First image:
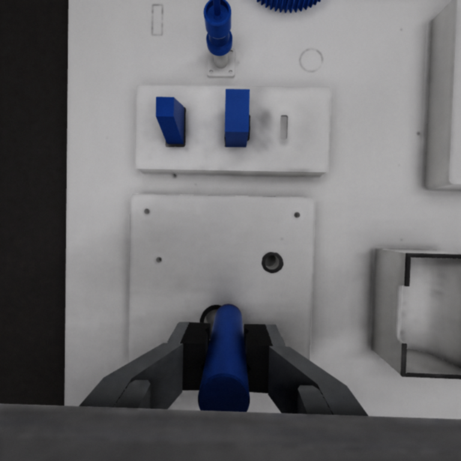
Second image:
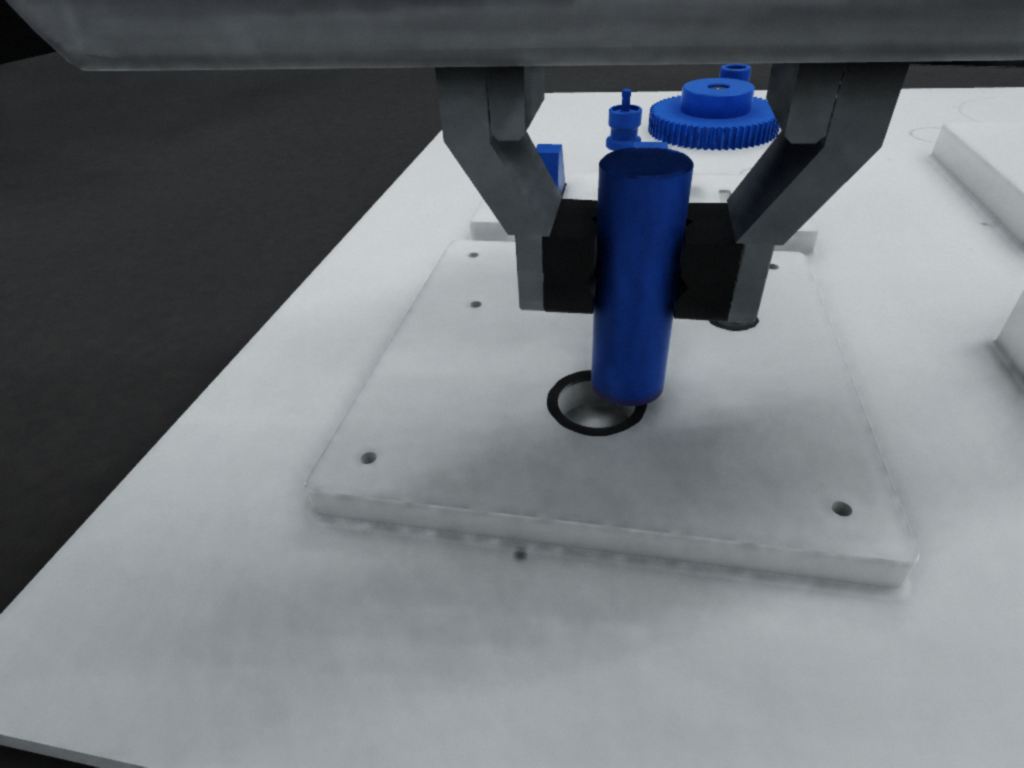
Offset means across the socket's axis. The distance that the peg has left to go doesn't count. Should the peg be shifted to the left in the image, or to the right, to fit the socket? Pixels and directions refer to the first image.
It should be shifted to the left.

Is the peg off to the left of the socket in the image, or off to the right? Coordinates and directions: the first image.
It's off to the right.

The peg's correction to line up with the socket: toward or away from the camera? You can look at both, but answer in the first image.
Away

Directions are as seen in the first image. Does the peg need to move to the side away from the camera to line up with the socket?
Yes
